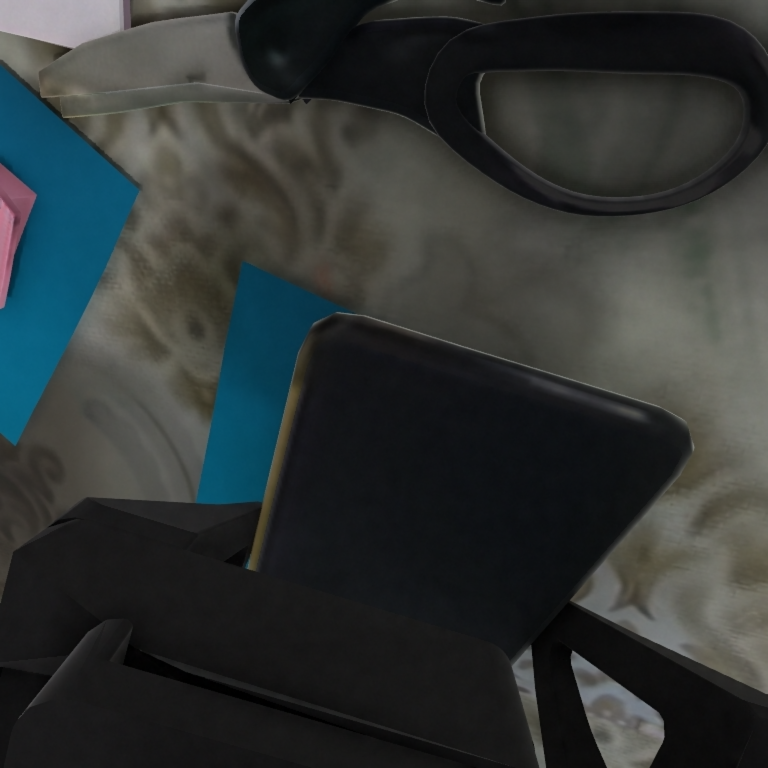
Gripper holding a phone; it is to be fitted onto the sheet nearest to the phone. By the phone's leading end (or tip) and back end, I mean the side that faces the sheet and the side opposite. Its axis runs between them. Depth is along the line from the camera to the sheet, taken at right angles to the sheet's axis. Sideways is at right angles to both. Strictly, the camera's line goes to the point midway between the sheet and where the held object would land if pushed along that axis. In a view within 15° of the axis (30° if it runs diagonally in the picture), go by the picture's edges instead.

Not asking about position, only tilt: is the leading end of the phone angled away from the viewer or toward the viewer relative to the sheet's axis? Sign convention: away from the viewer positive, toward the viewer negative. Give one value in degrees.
-3
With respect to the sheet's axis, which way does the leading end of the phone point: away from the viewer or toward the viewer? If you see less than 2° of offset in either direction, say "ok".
Toward
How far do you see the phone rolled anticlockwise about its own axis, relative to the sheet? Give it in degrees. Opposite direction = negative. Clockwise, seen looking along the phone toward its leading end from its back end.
1
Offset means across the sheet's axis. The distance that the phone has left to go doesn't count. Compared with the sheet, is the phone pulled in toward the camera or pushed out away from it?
Pulled in
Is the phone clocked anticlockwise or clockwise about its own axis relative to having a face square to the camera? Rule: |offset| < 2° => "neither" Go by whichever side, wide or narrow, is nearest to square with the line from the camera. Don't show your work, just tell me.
Clockwise
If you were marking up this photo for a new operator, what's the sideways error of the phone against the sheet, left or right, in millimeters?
Right, 33.8 mm
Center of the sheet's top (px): [326, 499]
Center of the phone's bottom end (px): [396, 586]
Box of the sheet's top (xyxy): [180, 259, 548, 680]
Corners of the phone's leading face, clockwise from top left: [322, 292], [694, 415], [436, 747], [224, 684]
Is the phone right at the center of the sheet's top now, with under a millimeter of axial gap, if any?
No
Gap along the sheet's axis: 39.7 mm
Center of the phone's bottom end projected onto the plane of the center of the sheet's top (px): [431, 506]
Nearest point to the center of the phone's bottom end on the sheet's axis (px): [275, 571]
